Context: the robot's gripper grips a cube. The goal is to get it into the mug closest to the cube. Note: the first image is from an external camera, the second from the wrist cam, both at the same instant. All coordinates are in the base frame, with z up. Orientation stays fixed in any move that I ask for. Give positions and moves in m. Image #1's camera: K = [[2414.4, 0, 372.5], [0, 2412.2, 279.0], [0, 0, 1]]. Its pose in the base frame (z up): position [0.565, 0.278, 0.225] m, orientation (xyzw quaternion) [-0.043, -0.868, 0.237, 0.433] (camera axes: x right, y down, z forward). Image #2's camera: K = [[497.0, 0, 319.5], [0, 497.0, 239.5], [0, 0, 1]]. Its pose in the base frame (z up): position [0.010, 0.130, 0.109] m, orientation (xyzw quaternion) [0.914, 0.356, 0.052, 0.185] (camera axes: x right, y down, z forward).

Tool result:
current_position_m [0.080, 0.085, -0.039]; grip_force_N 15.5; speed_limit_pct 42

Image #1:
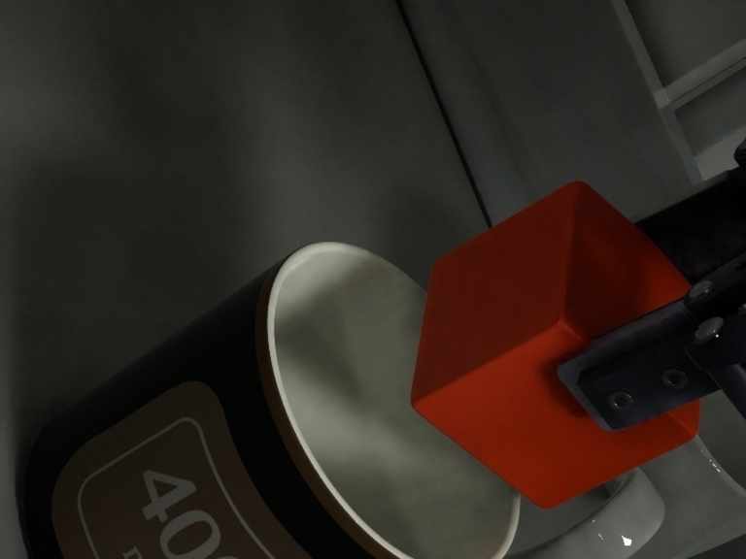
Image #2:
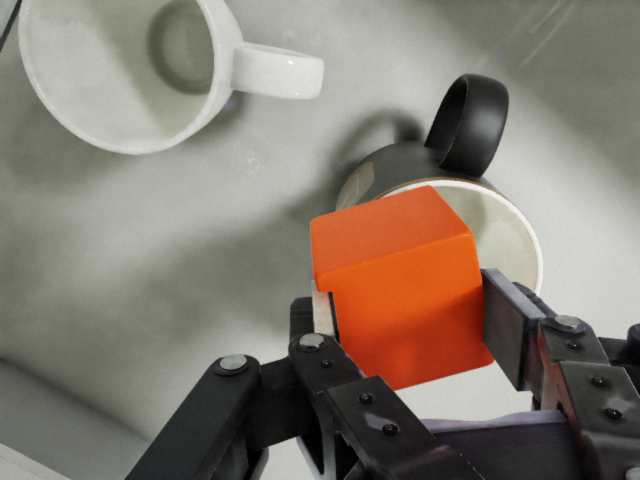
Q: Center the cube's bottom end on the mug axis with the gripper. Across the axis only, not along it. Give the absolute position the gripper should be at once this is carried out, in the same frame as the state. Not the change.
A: [0.107, 0.089, -0.039]
